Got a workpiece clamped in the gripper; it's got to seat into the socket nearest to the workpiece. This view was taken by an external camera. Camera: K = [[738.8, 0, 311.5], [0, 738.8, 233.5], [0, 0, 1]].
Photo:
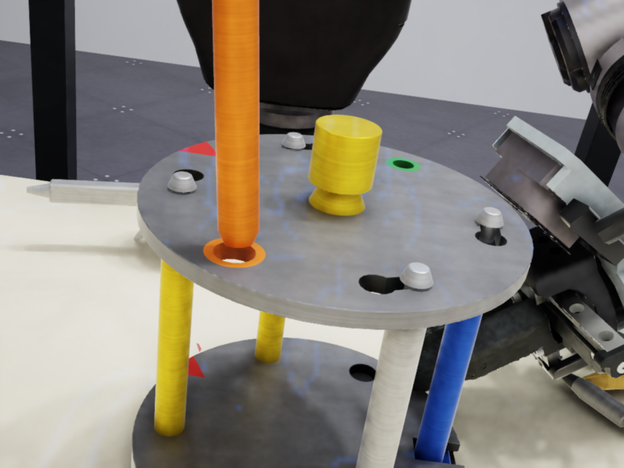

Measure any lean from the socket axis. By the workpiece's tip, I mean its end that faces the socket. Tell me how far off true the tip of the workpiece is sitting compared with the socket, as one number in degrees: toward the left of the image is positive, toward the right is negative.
-6°
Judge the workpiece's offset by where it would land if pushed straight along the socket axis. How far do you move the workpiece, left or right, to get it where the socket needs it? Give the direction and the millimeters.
1.0 mm left
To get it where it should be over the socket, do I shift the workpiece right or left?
left
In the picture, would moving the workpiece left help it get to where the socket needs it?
Yes
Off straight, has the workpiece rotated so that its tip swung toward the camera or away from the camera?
Toward the camera
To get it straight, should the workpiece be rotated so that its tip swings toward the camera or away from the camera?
Away from the camera
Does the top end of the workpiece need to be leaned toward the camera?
Yes
